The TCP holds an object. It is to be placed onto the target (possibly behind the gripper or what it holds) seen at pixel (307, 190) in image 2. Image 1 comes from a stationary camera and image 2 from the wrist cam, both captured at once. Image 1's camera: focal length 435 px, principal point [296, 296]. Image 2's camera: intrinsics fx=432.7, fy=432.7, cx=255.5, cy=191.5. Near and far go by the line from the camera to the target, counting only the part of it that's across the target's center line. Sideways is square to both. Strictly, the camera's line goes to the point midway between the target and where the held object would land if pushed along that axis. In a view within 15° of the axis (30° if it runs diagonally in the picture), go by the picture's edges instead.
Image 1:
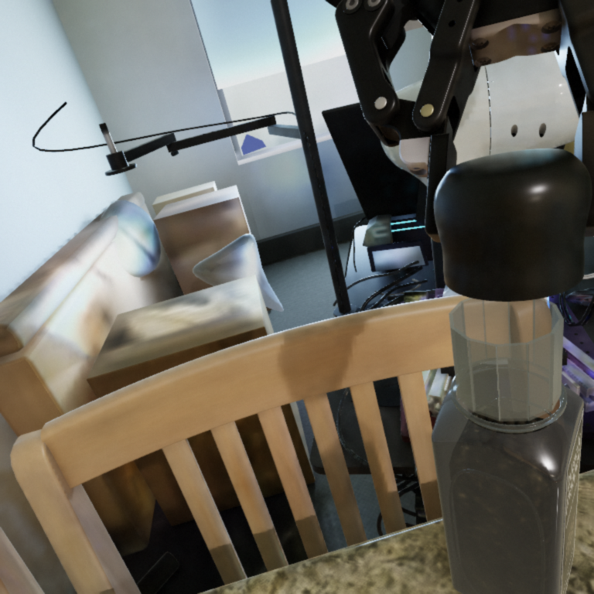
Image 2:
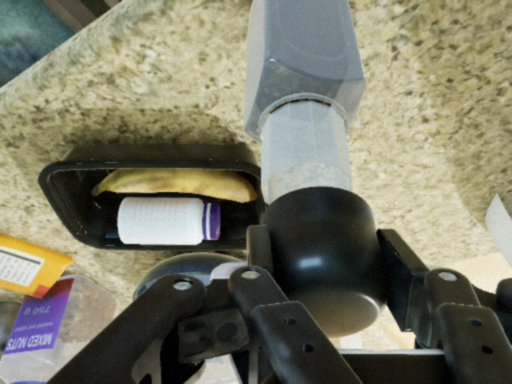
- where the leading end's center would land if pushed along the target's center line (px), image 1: [510, 315]
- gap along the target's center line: 18.2 mm
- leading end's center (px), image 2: [316, 224]

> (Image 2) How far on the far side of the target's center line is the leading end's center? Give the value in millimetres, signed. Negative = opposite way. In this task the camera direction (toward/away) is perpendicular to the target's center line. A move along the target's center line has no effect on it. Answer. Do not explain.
-0.2
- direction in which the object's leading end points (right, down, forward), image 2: [0.02, -0.74, 0.67]
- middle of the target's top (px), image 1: [502, 316]
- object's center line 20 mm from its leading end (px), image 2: [320, 265]
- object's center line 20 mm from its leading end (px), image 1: [508, 222]

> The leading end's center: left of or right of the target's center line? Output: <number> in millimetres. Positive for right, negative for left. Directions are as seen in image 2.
2.9

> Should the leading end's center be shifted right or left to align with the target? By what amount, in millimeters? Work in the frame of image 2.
2.9 mm left
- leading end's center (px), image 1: [509, 273]
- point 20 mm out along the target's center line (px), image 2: [309, 228]
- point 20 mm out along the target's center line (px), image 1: [501, 270]
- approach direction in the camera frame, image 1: [0.24, 0.86, 0.44]
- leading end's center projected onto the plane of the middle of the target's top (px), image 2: [313, 190]

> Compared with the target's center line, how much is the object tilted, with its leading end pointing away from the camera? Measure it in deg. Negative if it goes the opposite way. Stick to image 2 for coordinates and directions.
4

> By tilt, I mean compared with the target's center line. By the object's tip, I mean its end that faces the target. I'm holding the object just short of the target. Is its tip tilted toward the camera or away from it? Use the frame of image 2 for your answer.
Away from the camera.
